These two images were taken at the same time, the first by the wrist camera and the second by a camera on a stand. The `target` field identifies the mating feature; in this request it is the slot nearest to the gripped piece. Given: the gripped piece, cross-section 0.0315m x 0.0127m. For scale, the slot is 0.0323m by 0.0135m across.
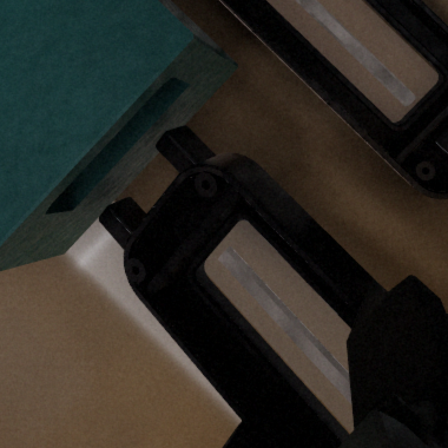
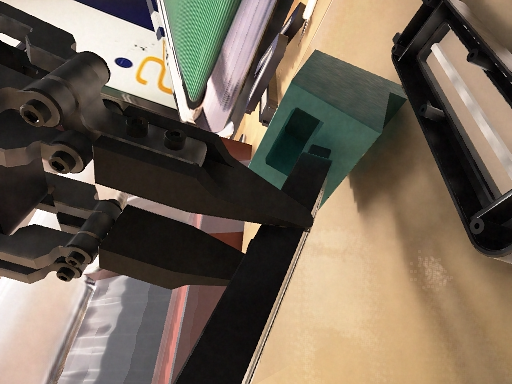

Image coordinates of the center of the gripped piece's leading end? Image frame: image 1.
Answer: (140, 171)

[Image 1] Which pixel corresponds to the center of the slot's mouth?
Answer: (119, 146)

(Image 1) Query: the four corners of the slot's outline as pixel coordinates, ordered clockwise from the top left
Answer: (170, 75), (190, 84), (72, 210), (41, 215)

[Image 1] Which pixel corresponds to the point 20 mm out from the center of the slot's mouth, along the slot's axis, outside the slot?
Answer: (197, 232)

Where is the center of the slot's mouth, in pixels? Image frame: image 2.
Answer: (291, 143)

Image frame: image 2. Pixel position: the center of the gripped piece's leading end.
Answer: (315, 169)

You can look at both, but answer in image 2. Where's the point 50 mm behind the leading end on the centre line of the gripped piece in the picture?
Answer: (276, 253)

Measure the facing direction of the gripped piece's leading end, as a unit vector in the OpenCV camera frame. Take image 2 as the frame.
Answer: [0.37, -0.58, 0.73]

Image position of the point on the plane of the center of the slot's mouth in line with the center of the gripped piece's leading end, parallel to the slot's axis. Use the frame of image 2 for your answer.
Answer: (316, 166)

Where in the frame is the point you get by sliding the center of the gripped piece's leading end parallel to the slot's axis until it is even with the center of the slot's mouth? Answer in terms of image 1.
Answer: (132, 161)

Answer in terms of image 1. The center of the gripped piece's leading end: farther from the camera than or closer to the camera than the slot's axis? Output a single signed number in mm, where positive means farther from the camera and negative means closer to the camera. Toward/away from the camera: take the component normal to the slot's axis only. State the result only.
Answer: +14.8

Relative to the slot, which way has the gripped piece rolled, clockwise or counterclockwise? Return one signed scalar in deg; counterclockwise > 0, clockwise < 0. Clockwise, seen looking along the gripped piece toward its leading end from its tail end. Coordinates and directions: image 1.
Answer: +17

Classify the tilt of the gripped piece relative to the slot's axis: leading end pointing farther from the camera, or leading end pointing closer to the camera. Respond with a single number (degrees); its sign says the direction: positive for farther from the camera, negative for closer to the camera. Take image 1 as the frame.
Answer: +1

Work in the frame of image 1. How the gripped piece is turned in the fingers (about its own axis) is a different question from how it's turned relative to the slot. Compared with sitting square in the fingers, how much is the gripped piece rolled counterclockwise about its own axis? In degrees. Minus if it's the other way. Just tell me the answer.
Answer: +11
